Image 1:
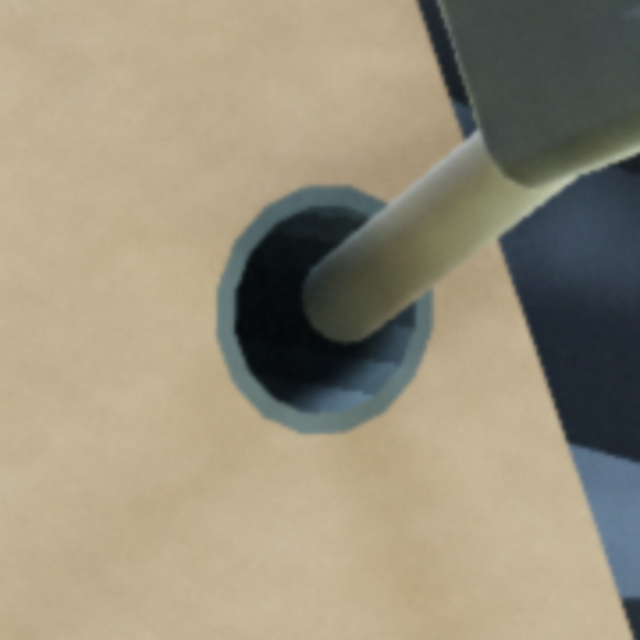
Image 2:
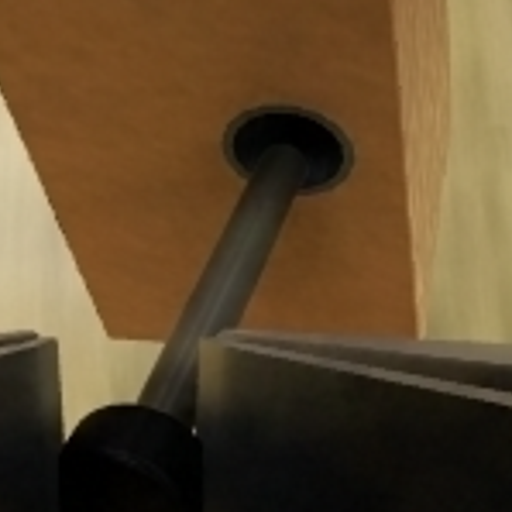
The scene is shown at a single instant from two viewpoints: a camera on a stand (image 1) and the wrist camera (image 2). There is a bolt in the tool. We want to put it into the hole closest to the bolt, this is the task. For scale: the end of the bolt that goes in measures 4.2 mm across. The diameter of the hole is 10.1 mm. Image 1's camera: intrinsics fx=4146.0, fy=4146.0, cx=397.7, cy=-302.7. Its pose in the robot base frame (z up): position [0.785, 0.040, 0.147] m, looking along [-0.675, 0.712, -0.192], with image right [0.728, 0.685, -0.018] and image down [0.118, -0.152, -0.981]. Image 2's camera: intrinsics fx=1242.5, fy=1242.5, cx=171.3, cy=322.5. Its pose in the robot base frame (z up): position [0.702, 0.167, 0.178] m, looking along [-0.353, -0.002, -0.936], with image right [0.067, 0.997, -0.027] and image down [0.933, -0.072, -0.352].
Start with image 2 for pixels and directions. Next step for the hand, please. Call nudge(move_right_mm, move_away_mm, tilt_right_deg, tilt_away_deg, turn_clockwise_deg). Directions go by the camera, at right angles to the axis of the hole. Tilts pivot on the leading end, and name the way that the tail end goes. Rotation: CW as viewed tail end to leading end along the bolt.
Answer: nudge(0.0, 0.3, 7, 20, 0)
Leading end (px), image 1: [336, 305]
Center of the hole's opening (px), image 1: [326, 309]
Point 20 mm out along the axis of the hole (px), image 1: [539, 341]
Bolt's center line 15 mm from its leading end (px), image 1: [441, 221]
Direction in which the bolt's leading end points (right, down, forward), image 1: [-0.33, 0.38, 0.86]
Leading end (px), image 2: [285, 159]
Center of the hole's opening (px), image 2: [287, 152]
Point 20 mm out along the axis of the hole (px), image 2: [247, 334]
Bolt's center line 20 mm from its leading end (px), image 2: [229, 278]
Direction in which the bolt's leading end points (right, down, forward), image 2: [0.29, -0.56, 0.77]
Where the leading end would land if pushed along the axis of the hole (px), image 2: [287, 150]
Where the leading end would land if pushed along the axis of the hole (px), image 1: [325, 303]
